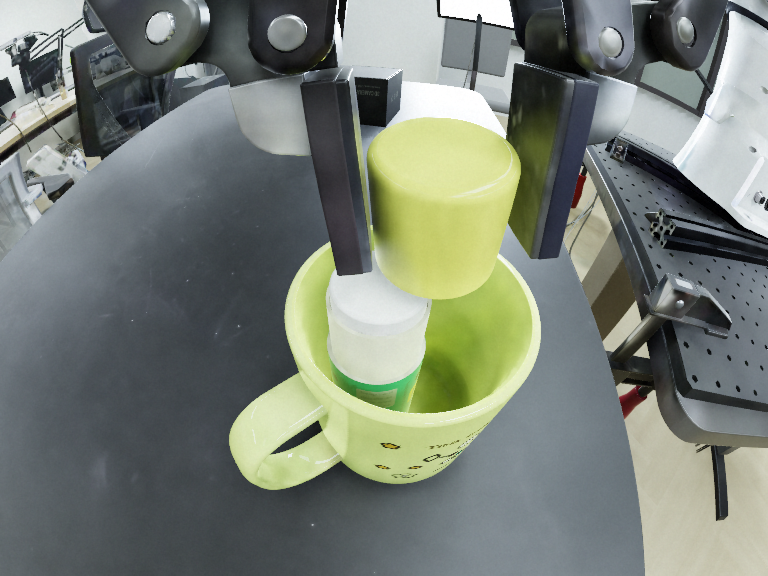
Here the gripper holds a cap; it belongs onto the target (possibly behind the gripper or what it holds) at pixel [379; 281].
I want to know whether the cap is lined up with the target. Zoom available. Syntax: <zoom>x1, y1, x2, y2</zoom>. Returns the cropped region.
<zoom>230, 50, 570, 390</zoom>
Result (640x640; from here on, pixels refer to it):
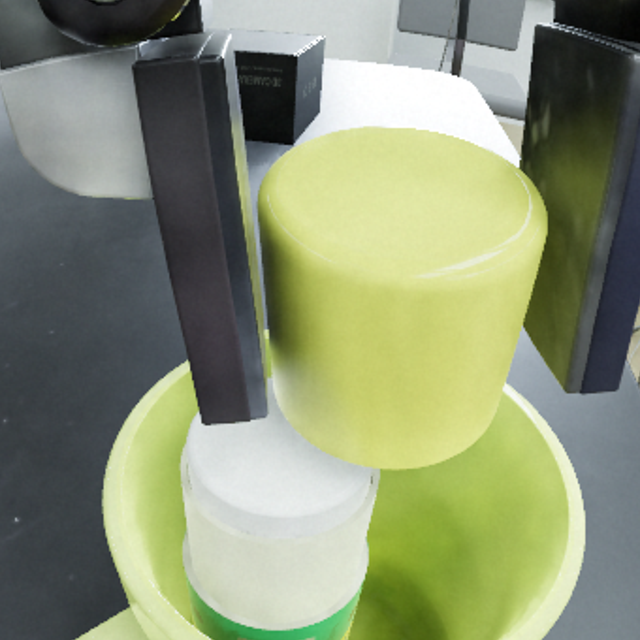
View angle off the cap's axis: 42°
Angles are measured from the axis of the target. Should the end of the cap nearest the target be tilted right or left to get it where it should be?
left
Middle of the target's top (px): [281, 436]
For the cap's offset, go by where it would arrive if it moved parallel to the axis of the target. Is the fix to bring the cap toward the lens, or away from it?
Toward the lens, 9.3 mm.
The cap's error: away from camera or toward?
Away from the camera.
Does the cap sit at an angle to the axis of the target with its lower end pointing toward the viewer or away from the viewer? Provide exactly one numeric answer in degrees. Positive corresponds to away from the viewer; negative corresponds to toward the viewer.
8
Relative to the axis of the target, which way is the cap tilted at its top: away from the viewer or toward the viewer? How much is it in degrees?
Toward, 8°
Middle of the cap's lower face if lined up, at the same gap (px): [283, 409]
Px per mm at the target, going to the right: 7.7
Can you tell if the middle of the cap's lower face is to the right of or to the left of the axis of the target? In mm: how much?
Right, 12.7 mm
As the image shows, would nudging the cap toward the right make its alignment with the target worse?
Yes
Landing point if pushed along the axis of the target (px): [382, 401]
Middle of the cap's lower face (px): [387, 374]
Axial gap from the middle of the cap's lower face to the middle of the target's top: 4.9 mm
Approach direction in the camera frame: [-0.04, 0.68, 0.73]
